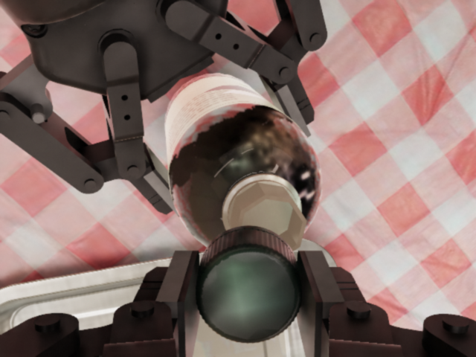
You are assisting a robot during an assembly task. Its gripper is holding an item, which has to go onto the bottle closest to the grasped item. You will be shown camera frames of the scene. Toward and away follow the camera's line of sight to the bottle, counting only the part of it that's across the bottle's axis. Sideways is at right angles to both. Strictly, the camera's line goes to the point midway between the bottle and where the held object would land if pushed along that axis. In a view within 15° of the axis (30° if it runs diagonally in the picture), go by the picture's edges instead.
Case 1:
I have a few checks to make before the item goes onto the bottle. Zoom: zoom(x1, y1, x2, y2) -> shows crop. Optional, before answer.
zoom(130, 107, 380, 357)
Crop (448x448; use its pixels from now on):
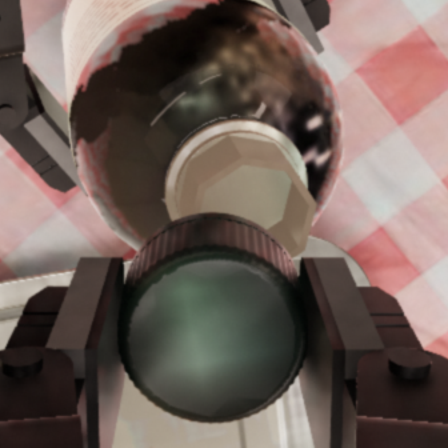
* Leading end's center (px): [212, 295]
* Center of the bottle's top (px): [252, 219]
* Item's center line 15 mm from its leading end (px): [213, 334]
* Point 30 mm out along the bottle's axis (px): [292, 293]
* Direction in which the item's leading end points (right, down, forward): [0.01, -0.22, 0.98]
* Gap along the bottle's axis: 17 mm
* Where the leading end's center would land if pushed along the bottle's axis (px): [197, 254]
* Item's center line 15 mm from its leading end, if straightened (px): [228, 340]
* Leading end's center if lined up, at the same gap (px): [273, 256]
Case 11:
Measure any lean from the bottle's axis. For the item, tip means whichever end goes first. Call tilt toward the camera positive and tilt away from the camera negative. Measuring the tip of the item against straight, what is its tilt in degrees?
-8°
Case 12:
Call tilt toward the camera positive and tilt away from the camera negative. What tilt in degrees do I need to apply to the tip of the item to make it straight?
+8°
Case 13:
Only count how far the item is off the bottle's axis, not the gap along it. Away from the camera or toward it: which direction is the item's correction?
Toward the camera.
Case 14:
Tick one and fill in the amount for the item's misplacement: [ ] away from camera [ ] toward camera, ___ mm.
Away from camera, 2 mm
